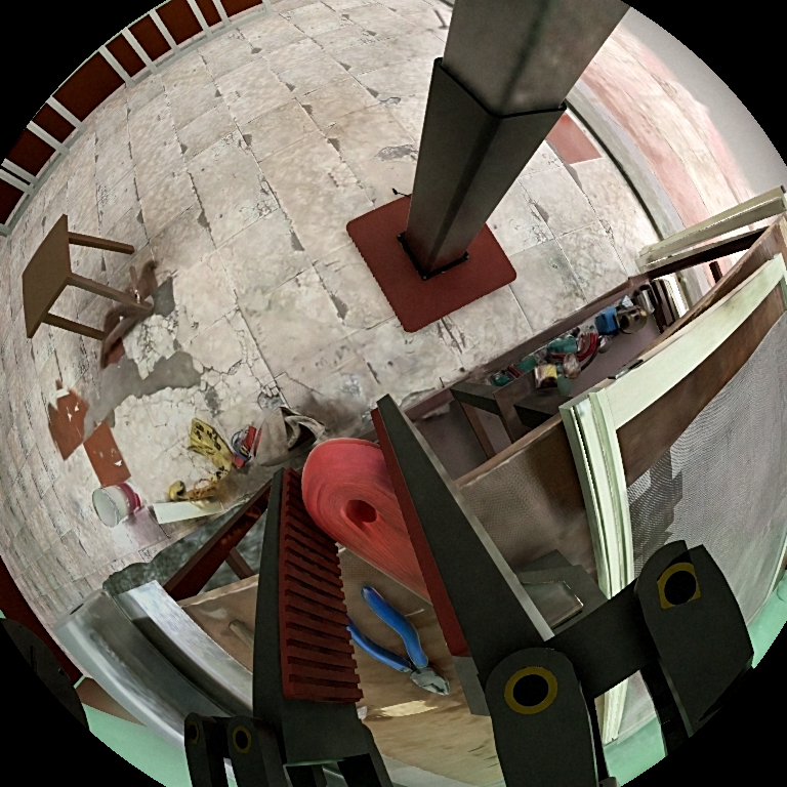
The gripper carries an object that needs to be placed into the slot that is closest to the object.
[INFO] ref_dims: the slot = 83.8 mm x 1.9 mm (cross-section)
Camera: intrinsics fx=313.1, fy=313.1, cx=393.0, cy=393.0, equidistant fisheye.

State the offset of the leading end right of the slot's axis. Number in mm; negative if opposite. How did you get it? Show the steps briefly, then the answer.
Leading end at (532, 636), slot at (533, 640)
Gap along the axis ≈ 15.7 mm
Pushed straight in, it lands at (535, 641)
Its miss has a component of 0.7 px right
Scale that way ≈ 1.36 px/mm
Offset = 0.7 / 1.36 = 0.5 mm
So: 0.5

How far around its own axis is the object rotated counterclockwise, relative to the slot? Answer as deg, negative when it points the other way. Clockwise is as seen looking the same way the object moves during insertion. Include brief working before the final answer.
Across its leading end, its midline runs from (481, 661) to (583, 605)
Matched to the slot, that would run from (481, 663) to (582, 604)
So it's rolled about 2° clockwise
So: -2

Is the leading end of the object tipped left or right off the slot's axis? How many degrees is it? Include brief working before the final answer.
Leading end at (532, 636)
50 mm back along its center line: (511, 622)
If it were straight, that would be at (520, 617)
The difference has a component of 10.1 px left
At about 1.73 px/mm, that's 10.1 / 1.73 = 5.8 mm
Its rear end leans asin(5.8 / 50) = 7° that way, so its leading end points right
So: right, 7°

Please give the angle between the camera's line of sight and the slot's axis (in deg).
16°

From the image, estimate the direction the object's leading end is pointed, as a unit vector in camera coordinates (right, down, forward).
[0.57, 0.74, 0.36]

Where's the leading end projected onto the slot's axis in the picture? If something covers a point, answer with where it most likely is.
(530, 635)
